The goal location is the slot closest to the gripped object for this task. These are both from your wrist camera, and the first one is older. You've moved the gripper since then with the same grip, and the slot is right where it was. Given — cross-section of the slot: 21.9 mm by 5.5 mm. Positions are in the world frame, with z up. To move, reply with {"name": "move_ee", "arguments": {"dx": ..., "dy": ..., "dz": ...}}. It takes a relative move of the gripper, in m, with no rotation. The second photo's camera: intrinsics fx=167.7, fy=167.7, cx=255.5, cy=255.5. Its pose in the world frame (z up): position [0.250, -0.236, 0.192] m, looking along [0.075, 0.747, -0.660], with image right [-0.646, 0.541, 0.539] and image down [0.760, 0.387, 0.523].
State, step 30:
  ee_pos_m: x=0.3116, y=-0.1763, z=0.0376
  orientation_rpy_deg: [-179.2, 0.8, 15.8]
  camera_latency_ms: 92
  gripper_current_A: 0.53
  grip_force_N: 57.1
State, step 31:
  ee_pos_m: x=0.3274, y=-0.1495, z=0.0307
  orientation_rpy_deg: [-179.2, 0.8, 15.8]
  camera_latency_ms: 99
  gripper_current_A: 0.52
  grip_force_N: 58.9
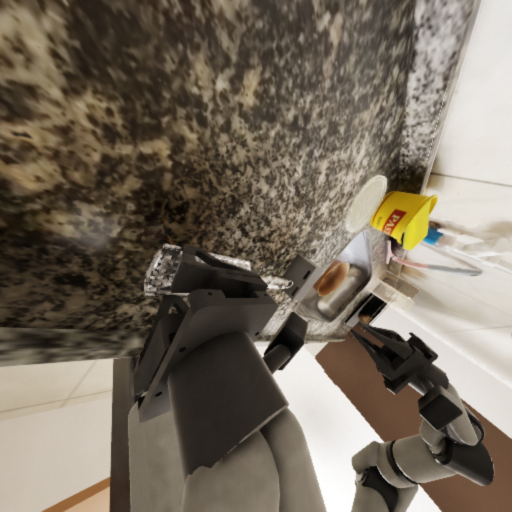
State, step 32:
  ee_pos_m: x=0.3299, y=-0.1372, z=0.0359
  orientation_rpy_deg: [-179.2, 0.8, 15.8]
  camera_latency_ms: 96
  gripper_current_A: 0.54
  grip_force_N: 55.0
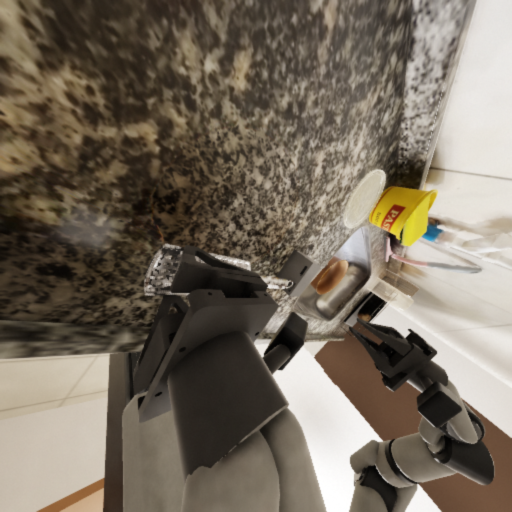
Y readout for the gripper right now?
-0.1372
